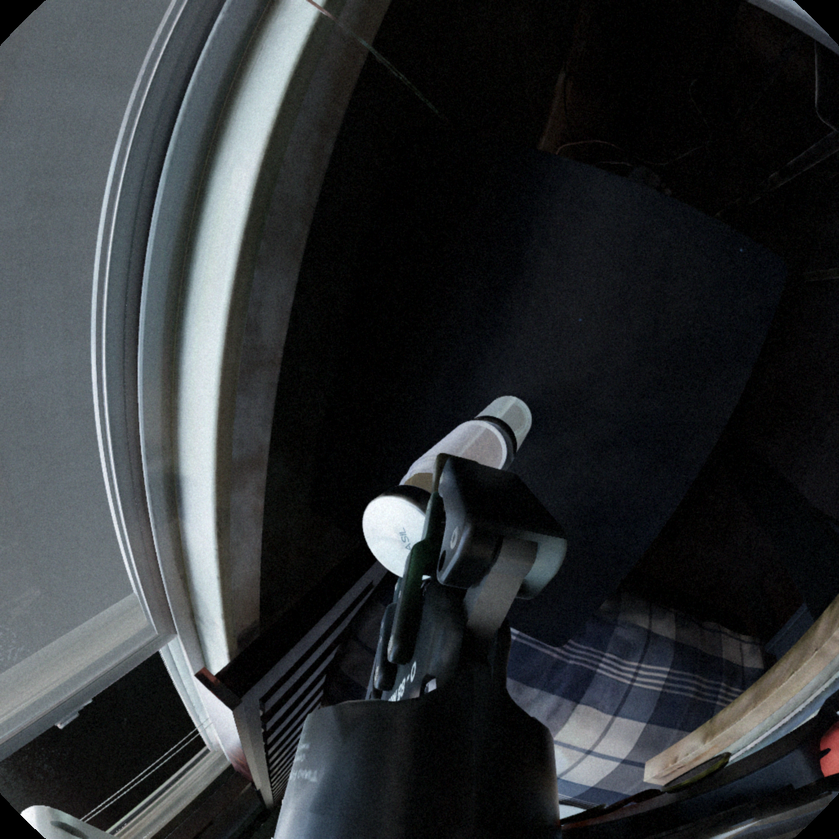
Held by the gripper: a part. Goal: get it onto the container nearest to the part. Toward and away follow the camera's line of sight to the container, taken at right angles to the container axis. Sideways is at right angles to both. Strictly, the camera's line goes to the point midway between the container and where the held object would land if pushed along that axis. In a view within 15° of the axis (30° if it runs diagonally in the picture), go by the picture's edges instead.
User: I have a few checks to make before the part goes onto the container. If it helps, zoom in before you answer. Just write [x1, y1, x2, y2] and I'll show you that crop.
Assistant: [340, 420, 530, 610]
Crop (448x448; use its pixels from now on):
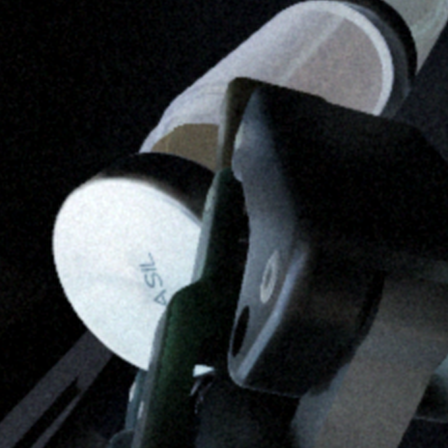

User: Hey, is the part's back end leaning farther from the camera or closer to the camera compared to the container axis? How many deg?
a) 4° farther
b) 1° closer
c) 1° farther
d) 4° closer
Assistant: a

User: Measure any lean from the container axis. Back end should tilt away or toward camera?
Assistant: toward

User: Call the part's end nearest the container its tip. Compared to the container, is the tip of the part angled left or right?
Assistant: Right.

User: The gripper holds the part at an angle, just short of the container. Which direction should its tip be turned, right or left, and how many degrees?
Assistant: Left, 5 degrees

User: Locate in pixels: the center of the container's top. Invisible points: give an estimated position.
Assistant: (212, 193)

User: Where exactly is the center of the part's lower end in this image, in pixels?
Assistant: (180, 251)

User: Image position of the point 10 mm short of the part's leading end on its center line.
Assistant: (153, 276)

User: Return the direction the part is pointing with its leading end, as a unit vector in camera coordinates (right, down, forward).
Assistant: [0.52, -0.26, 0.82]

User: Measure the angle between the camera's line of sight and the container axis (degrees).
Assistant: 36

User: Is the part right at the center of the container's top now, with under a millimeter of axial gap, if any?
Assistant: no

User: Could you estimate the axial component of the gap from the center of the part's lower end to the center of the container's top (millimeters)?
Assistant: 24.0

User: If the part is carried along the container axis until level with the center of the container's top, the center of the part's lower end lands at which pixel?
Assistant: (227, 198)

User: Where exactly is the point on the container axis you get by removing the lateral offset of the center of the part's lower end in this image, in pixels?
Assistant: (164, 246)

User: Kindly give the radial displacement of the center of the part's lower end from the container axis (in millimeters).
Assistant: 3.5
